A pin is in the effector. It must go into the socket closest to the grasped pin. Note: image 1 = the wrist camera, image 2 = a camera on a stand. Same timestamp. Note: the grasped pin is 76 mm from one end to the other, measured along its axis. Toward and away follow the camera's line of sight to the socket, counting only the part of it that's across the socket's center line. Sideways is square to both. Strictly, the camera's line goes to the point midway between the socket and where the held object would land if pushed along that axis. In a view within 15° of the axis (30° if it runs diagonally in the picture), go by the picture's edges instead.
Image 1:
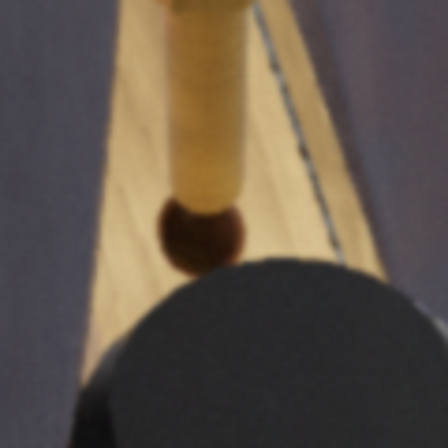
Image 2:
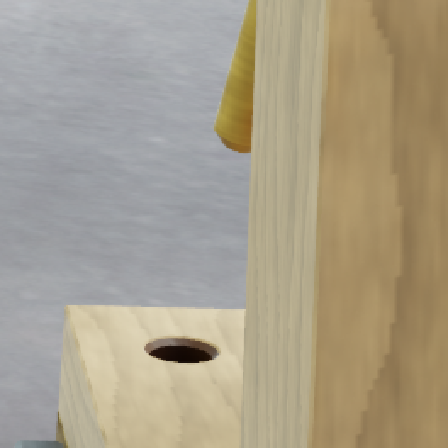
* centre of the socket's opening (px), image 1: [201, 231]
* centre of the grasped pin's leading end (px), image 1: [206, 182]
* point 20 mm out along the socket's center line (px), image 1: [248, 154]
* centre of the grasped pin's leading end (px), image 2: [238, 146]
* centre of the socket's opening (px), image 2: [181, 349]
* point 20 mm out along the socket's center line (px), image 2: [195, 165]
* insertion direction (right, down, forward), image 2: [-0.07, 0.92, 0.38]
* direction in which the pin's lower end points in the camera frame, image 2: [-0.25, 0.85, 0.45]
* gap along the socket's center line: 21.7 mm
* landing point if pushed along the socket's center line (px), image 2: [222, 345]
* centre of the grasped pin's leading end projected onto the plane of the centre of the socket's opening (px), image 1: [158, 264]
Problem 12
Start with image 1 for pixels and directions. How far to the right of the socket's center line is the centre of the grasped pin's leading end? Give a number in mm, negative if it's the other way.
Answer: -1.7
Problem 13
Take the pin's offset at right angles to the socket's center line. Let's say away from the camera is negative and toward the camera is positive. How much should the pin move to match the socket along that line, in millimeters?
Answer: -4.5 mm
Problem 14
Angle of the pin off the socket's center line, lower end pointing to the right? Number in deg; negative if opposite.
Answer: +11.1
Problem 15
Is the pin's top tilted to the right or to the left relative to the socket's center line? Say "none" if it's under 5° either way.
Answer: left
